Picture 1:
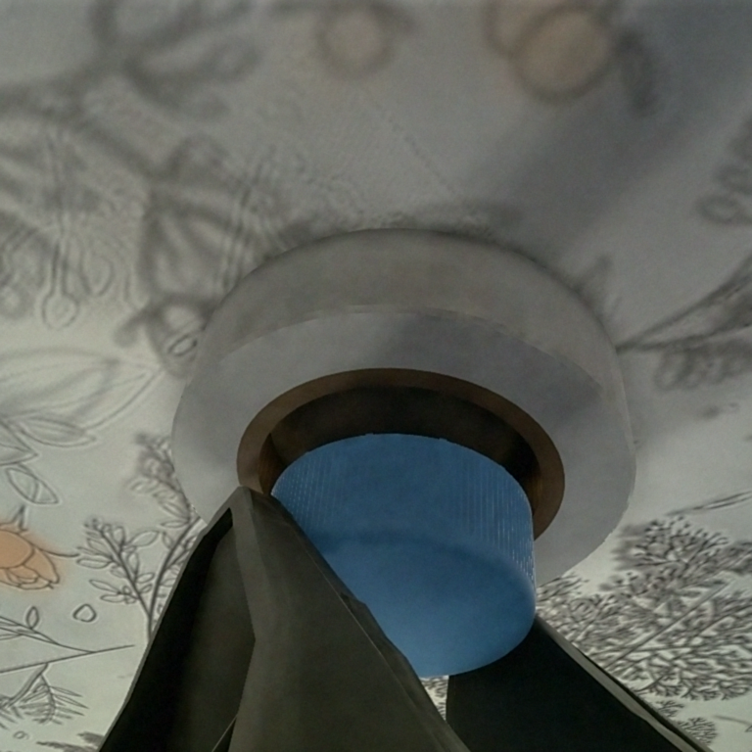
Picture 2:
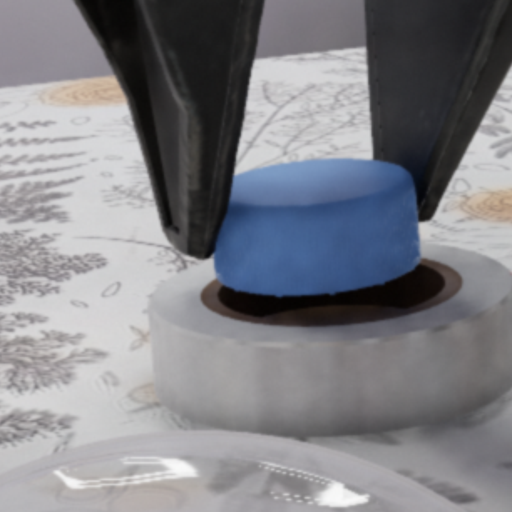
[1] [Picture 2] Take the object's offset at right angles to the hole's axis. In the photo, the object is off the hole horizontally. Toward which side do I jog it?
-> The right side

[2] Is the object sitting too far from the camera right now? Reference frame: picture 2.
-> Yes

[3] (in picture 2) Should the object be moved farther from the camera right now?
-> No

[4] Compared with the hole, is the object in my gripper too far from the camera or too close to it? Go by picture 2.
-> It's too far from the camera.
